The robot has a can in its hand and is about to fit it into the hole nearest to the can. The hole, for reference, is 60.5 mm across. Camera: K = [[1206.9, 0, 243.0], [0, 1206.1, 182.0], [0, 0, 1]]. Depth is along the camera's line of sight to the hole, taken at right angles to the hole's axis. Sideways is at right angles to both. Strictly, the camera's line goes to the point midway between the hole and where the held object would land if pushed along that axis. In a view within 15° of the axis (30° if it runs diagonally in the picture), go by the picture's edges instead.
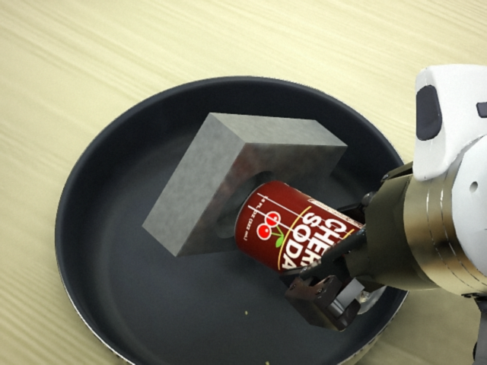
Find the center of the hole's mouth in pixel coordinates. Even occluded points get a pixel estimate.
(246, 204)
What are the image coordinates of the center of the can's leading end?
(255, 213)
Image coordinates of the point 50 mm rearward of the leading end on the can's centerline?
(311, 244)
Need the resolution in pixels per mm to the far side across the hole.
0.6
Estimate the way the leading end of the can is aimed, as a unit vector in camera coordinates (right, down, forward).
[-0.77, -0.42, 0.48]
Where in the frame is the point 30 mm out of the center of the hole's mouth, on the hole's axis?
(275, 230)
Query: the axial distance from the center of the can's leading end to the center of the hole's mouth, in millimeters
9.2 mm
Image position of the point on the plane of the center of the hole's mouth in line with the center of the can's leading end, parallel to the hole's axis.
(247, 206)
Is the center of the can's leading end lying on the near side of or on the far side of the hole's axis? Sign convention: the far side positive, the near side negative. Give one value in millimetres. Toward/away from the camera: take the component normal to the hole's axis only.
2.6
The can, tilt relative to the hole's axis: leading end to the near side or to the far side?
Far side
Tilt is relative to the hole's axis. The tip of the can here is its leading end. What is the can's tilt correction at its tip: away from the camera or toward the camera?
The tip needs 4.8° toward the camera.
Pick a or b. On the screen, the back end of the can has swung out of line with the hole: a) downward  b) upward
b
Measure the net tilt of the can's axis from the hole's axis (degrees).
11.5°
